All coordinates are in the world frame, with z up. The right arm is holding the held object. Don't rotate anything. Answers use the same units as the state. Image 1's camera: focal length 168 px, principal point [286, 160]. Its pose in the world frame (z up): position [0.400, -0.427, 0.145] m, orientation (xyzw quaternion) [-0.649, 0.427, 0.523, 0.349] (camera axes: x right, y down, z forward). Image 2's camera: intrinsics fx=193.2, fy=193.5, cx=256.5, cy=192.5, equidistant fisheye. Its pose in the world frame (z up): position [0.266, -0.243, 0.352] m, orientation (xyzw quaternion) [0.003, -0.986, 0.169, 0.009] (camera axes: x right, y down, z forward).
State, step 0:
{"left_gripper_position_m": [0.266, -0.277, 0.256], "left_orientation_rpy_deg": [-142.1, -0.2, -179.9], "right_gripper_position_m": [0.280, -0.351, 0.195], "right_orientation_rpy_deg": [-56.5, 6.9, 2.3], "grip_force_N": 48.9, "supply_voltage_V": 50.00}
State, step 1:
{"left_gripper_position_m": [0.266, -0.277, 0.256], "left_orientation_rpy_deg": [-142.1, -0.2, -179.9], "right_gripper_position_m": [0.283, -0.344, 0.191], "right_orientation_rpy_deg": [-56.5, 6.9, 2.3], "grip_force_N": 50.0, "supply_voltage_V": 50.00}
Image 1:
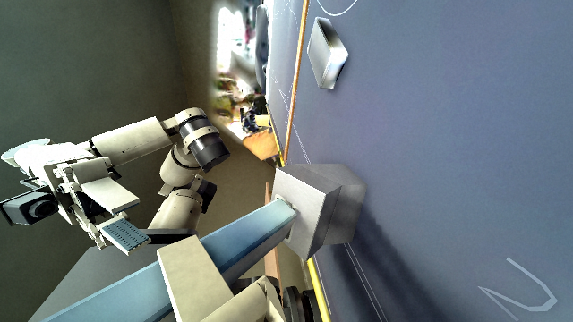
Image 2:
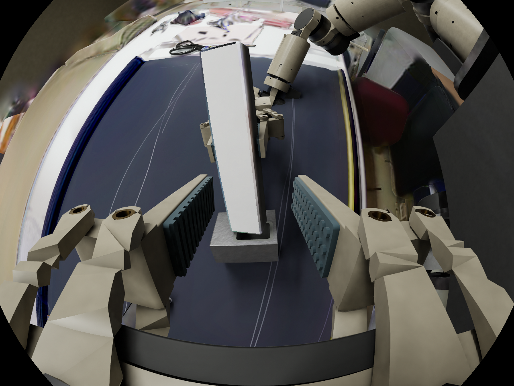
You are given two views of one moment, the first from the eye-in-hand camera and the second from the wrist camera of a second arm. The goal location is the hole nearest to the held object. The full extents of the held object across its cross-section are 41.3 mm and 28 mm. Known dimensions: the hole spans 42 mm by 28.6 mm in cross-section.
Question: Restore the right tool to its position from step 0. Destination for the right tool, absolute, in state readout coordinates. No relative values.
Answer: [0.280, -0.351, 0.195]
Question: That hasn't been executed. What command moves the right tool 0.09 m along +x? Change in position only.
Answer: [0.090, 0.000, 0.000]
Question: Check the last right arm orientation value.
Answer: [-56.5, 6.9, 2.3]
